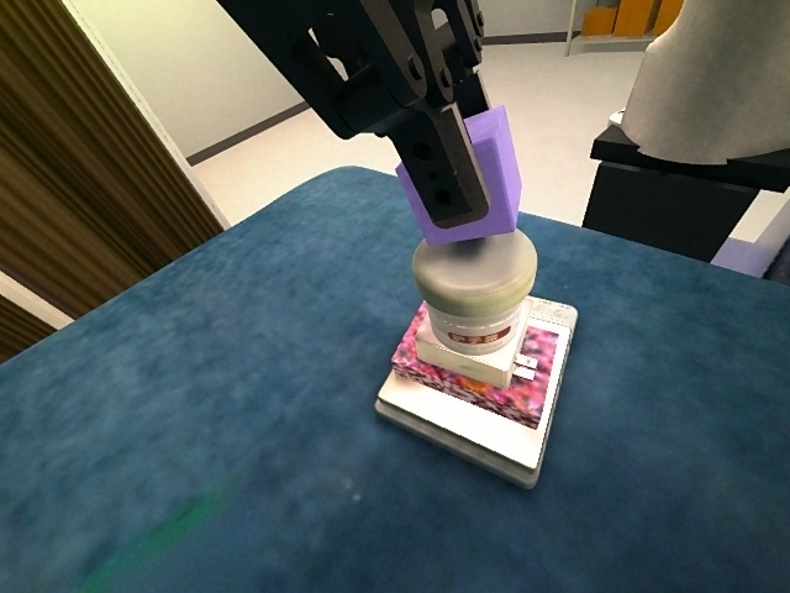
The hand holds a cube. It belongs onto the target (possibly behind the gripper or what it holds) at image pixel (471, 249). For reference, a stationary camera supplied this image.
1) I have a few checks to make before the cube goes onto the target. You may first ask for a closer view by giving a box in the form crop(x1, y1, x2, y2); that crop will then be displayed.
crop(380, 130, 590, 340)
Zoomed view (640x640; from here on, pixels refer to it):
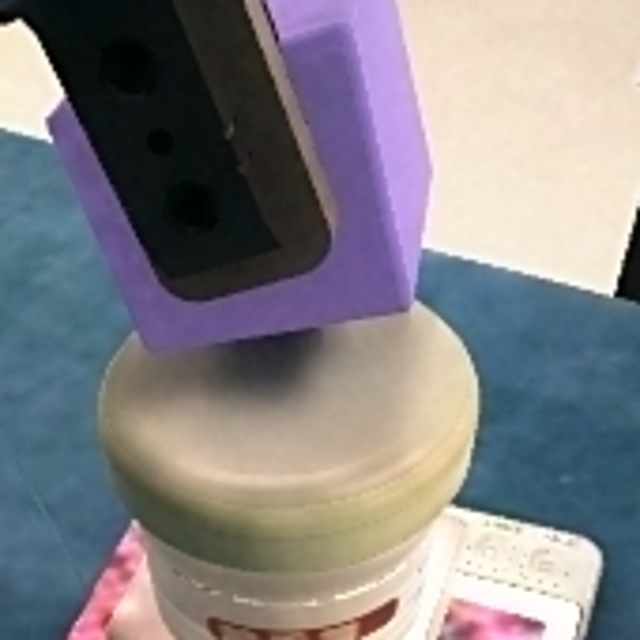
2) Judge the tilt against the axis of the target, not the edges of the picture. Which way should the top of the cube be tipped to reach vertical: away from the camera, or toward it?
toward
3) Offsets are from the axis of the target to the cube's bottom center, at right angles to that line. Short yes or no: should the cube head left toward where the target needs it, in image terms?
Yes
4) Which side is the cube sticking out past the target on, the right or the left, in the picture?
right
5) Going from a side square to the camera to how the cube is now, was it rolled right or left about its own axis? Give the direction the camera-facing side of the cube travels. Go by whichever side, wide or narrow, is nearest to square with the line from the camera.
Left
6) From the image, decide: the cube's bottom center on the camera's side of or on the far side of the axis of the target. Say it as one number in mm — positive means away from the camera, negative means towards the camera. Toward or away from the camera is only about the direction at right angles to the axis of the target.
10
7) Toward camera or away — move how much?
10 mm toward the camera.
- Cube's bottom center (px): (292, 264)
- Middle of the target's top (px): (278, 365)
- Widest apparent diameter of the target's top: 349 px
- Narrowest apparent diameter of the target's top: 219 px
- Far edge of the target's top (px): (277, 266)
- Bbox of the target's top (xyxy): [112, 266, 459, 487]
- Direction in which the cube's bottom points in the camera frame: [0.40, 0.73, 0.56]
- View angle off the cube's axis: 63.3 degrees
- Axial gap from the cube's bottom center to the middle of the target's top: 11 mm
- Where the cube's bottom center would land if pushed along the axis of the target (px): (293, 322)
